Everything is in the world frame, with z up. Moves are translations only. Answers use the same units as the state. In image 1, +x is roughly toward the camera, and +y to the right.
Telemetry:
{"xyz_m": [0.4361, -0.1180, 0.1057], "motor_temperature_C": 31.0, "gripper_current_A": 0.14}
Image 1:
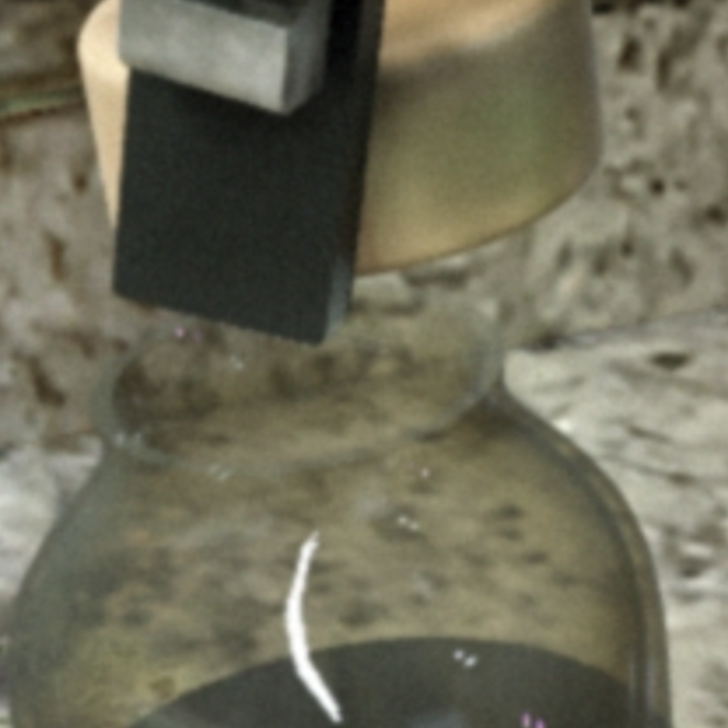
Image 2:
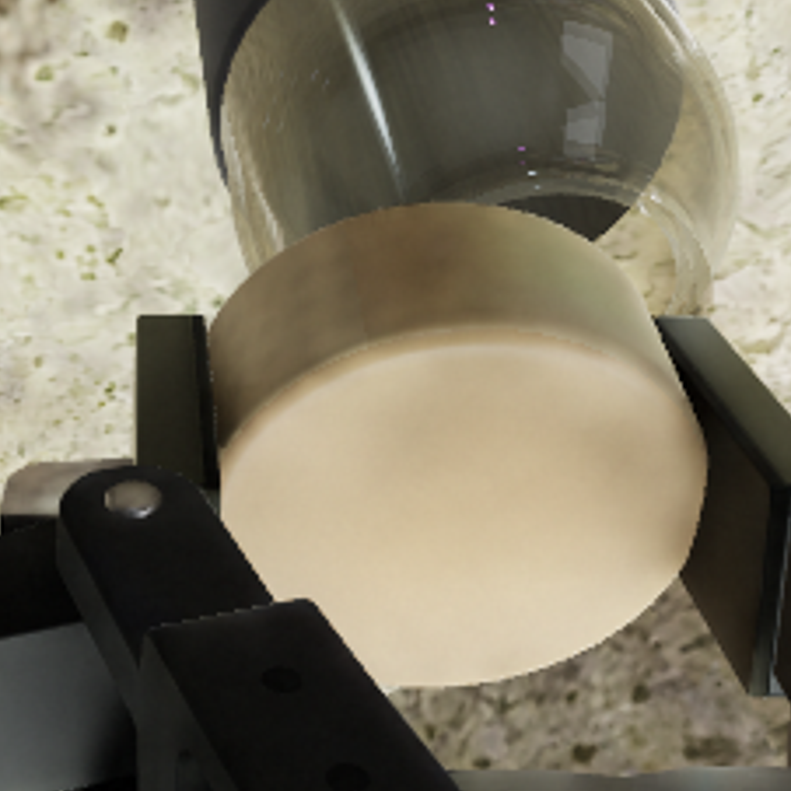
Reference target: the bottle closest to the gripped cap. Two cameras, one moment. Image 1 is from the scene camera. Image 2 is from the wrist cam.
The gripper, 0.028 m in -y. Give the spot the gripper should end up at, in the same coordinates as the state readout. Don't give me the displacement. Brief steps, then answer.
Now at [0.4361, -0.1180, 0.1057]
Move by [0.0000, -0.0280, 0.0000]
x: 0.4361 + 0.0000 = 0.4361
y: -0.1180 - 0.0280 = -0.1460
z: 0.1057 + 0.0000 = 0.1057
So: [0.4361, -0.1460, 0.1057]

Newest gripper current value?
0.14 A

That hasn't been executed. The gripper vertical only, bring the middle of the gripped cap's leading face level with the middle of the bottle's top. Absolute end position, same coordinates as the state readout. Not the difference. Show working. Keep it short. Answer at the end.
Now at [0.4361, -0.1180, 0.1057]
Move by [0.0000, 0.0000, -0.0124]
x: 0.4361 + 0.0000 = 0.4361
y: -0.1180 + 0.0000 = -0.1180
z: 0.1057 - 0.0124 = 0.0933
So: [0.4361, -0.1180, 0.0933]
